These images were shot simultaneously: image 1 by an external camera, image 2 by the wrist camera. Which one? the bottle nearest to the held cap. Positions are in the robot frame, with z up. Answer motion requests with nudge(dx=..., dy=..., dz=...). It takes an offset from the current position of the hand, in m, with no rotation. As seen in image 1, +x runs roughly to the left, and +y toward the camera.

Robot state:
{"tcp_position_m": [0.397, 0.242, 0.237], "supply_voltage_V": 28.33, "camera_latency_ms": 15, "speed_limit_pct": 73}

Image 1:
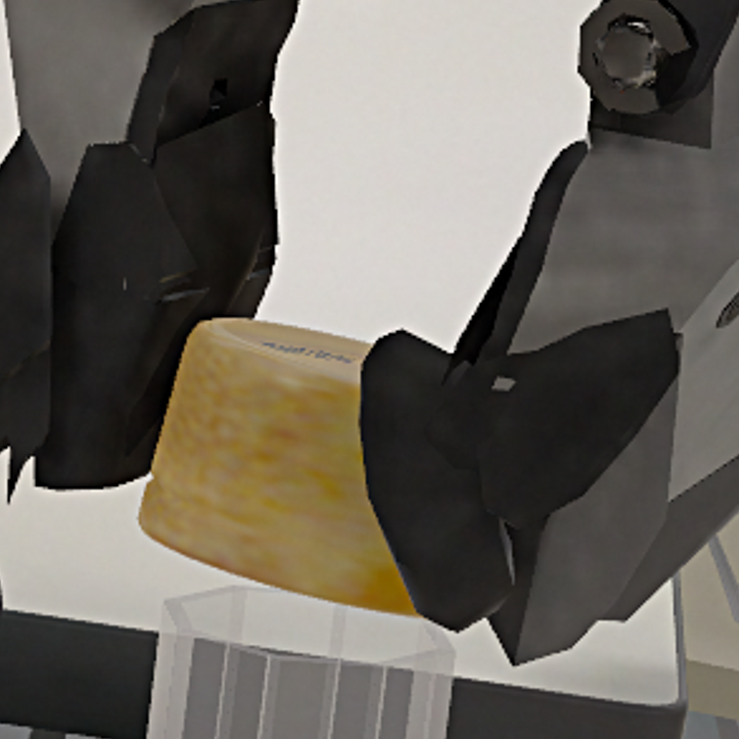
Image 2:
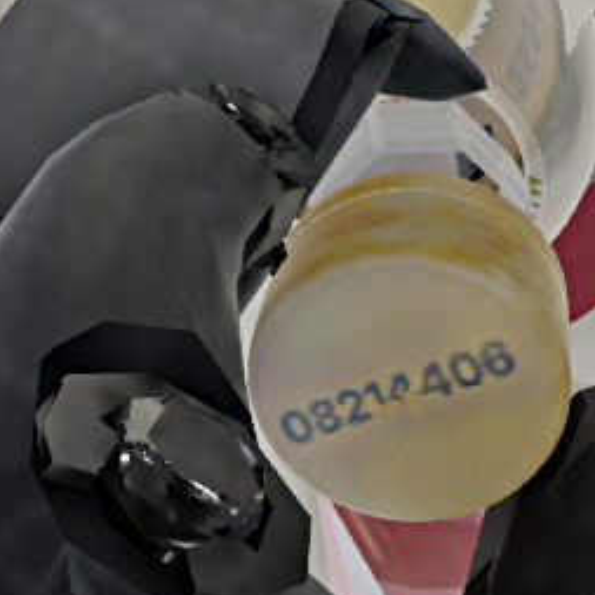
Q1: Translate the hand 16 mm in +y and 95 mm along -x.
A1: nudge(dx=-0.095, dy=0.016, dz=0.000)
